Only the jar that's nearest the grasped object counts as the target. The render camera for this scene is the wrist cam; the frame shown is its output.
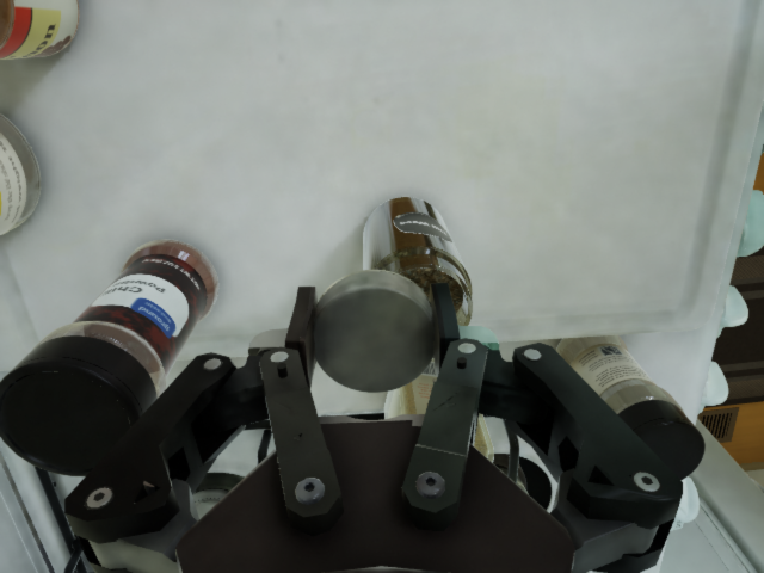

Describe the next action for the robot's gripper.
Shift the grasped object 18.1 mm right and 1.0 mm to the near side. Then push it straight on.
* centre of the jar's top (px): [421, 311]
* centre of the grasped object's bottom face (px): [374, 323]
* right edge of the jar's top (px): [473, 305]
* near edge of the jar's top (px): [415, 263]
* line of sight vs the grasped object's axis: 31°
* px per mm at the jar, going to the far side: 2.3
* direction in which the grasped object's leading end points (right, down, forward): [-0.01, -0.45, 0.89]
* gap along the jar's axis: 2.5 mm
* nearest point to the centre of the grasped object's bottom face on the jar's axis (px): [421, 314]
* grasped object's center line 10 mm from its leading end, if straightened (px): [374, 336]
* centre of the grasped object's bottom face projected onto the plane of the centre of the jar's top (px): [373, 320]
